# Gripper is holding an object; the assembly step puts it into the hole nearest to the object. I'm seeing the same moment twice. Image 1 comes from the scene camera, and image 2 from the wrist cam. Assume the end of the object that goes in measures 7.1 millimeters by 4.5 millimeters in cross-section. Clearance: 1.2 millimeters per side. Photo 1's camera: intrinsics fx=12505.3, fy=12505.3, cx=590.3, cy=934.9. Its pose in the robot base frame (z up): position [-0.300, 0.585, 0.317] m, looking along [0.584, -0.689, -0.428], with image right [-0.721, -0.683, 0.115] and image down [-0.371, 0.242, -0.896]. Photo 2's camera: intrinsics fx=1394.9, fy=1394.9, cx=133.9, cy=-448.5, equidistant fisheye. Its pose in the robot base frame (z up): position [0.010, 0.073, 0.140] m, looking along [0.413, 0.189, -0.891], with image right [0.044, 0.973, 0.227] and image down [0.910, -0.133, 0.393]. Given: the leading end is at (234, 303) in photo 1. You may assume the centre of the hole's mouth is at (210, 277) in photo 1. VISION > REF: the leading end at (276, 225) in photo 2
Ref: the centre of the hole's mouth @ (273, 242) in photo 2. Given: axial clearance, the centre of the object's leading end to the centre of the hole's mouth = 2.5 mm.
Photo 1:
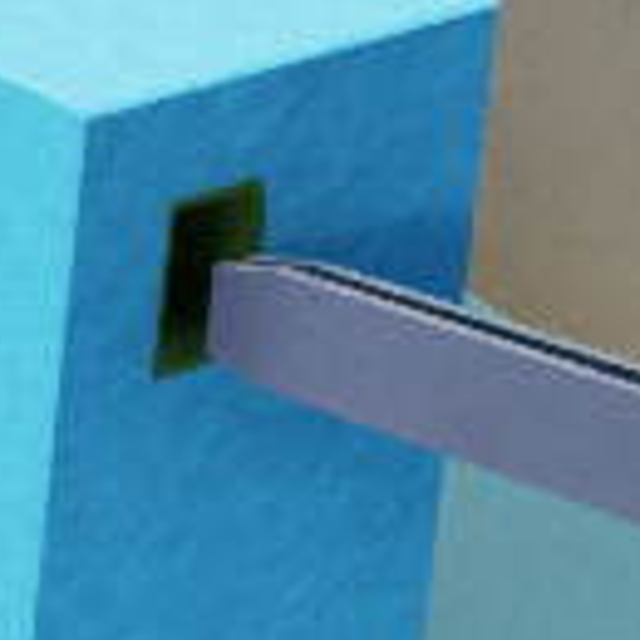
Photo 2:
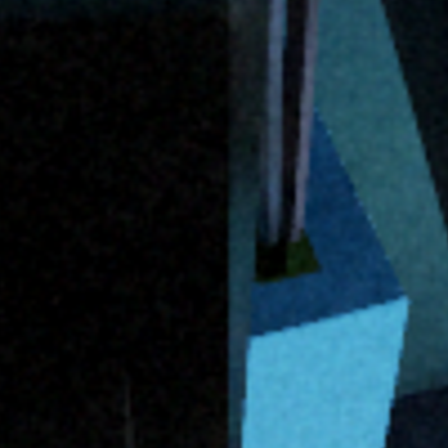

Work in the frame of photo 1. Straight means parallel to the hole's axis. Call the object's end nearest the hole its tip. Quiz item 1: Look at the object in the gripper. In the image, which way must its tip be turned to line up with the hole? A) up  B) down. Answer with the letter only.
A
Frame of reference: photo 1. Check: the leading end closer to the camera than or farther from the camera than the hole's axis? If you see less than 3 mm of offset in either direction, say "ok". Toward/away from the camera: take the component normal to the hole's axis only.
ok
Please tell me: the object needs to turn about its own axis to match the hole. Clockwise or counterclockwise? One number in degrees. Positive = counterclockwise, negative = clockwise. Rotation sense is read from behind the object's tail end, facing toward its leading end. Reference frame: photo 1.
+4
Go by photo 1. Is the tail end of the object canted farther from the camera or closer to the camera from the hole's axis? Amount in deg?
Closer, 1 degree
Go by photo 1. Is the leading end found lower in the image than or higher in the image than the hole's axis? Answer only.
Lower
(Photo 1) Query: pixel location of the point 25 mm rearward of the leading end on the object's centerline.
(563, 421)
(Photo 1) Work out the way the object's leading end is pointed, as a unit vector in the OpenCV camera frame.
[-0.74, -0.29, 0.60]
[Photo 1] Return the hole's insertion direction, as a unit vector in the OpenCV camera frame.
[-0.72, -0.37, 0.58]
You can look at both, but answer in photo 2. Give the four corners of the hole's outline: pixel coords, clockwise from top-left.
(231, 218), (289, 205), (316, 266), (255, 281)
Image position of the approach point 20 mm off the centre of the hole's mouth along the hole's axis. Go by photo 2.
(277, 129)
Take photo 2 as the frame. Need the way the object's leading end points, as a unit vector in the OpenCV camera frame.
[0.04, 0.87, 0.49]
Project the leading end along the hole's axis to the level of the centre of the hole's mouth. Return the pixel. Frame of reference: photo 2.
(276, 238)
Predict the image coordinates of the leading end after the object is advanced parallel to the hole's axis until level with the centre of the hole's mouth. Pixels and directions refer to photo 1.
(203, 288)
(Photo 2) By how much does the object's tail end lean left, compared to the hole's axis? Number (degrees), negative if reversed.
0
